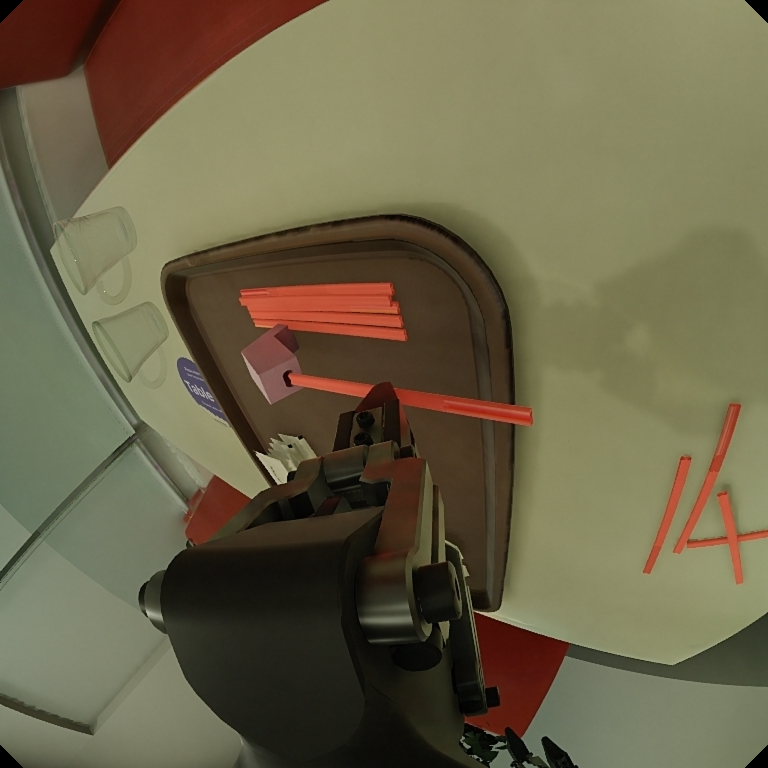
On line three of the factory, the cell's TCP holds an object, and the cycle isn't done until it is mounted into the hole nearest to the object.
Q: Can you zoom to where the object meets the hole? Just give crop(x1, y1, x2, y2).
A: crop(260, 330, 360, 430)
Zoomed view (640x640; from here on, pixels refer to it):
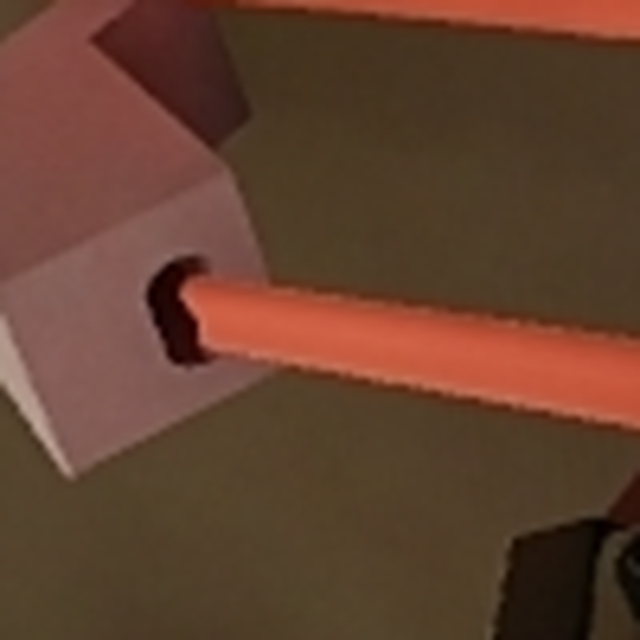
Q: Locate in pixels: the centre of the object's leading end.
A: (203,312)
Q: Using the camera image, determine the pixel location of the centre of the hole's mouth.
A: (192,311)
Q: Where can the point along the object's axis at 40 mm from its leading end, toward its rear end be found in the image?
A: (513,363)
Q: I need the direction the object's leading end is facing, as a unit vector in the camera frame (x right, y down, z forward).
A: [-0.74, -0.10, 0.66]
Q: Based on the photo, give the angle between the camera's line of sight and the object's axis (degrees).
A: 34 degrees
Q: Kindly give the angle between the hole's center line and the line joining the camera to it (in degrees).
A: 30 degrees
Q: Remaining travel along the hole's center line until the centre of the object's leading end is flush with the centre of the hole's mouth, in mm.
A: 5.5 mm
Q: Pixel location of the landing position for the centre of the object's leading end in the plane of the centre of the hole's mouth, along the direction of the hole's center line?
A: (181,289)
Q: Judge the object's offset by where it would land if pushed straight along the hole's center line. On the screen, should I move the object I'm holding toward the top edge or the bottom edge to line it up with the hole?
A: bottom
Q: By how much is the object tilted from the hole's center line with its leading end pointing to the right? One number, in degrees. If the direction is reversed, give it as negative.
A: -16
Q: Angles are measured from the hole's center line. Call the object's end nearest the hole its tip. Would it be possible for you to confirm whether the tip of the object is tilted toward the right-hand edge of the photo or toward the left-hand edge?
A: It is tilted toward the left-hand edge.
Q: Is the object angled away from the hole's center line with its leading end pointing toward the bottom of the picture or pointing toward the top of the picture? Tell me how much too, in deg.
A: Down, 12 degrees
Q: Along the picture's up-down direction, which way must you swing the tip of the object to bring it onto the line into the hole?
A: Upward
